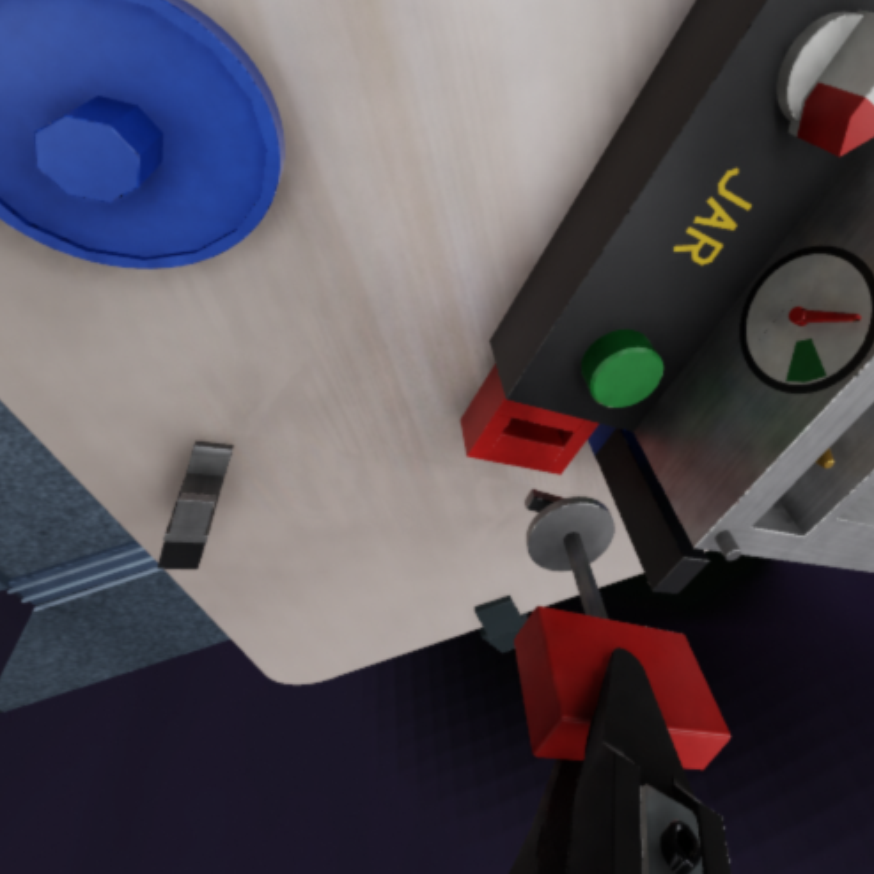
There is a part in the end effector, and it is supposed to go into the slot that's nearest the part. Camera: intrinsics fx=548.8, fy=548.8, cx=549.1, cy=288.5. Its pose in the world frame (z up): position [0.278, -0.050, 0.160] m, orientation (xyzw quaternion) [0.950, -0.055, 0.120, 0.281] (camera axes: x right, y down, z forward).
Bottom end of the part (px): [559, 500]
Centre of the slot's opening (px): [539, 433]
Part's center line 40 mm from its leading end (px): [597, 619]
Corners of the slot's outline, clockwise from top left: [512, 418], [574, 433], [563, 447], [502, 433]
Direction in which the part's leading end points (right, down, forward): [-0.22, -0.38, 0.90]
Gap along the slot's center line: 33.6 mm
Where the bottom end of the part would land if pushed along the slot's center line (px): [534, 423]
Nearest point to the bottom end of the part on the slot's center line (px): [564, 511]
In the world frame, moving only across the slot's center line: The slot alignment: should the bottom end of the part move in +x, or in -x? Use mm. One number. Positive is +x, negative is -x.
1.5
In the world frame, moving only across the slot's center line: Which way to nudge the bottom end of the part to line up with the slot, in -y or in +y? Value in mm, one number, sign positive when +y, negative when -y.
-5.9
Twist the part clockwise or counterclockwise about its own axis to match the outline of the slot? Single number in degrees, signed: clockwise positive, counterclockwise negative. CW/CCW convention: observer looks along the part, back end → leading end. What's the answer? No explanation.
-1
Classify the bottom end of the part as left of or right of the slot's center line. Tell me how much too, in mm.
Left, 0.5 mm
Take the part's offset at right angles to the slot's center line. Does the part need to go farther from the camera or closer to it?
Farther from the camera, by 6.1 mm.
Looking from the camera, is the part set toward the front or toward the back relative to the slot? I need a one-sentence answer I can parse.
It is set toward the front.
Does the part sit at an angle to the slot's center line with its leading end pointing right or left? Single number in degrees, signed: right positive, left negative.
0
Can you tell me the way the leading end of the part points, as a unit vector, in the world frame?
[0.03, -0.16, -0.99]
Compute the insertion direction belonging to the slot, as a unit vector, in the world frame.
[0.00, 0.00, -1.00]
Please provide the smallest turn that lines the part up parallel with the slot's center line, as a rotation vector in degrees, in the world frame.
[9, 2, 0]
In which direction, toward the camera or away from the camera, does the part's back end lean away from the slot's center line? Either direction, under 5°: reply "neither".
Toward
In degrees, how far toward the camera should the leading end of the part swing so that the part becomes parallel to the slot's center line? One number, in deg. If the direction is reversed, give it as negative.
10
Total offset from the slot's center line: 6.1 mm
